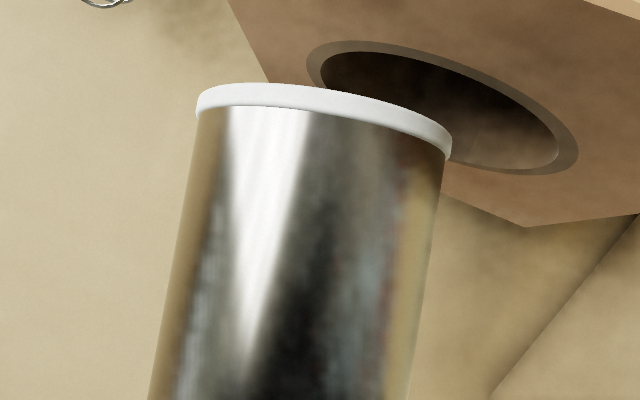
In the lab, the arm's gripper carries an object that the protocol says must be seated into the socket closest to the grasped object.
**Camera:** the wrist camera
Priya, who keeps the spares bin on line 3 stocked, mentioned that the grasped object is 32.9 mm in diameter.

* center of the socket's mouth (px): (430, 118)
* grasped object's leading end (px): (324, 125)
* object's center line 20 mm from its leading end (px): (299, 275)
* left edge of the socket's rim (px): (320, 72)
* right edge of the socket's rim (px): (543, 166)
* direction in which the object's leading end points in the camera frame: [0.16, -0.98, 0.06]
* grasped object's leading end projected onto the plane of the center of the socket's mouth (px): (348, 72)
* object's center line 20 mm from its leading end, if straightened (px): (262, 264)
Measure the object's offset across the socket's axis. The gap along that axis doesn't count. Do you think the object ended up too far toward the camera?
Yes
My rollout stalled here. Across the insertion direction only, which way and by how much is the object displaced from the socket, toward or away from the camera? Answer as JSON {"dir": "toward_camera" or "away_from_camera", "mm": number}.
{"dir": "toward_camera", "mm": 4.4}
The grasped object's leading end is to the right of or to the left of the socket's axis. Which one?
left
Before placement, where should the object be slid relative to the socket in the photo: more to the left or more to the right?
It should be slid more to the right.
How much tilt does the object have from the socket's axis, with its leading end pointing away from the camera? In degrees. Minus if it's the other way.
-1.2
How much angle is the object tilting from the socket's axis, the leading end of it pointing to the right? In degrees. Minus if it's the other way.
-14.3
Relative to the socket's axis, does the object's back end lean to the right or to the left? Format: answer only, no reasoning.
right
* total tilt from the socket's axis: 14.3 degrees
